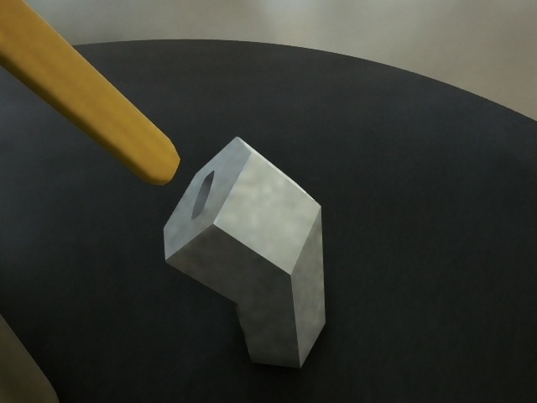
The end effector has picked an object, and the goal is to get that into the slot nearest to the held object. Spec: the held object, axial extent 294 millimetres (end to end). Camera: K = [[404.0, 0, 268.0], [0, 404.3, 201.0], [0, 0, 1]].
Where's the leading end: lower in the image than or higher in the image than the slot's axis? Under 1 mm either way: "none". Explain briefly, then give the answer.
Leading end at (171, 171), slot at (203, 194)
Gap along the axis ≈ 12.7 mm
Pushed straight in, it lands at (203, 193)
Its miss has a component of 1.0 px toward the top of the picture
Scale that way ≈ 3.05 px/mm
Offset = 1.0 / 3.05 = 0.3 mm
So: none
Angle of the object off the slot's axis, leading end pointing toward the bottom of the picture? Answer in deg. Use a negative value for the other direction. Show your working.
Leading end at (171, 171)
30 mm back along its center line: (91, 103)
If it were straight, that would be at (84, 111)
The difference has a component of 10.0 px toward the top of the picture
At about 3.55 px/mm, that's 10.0 / 3.55 = 2.8 mm
Its tail end leans asin(2.8 / 30) = 5° that way, so its leading end points toward the bottom of the picture
So: 5
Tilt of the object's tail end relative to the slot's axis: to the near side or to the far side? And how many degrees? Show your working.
If it were straight, the object would be seen about 79° from end-on
It's seen about 73° from end-on
Its tail end leans 79 - 73 = 6° to the near side, so its leading end points to the far side
So: 6 deg to the near side
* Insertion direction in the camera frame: [0.73, 0.54, 0.41]
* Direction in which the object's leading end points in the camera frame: [0.63, 0.60, 0.50]
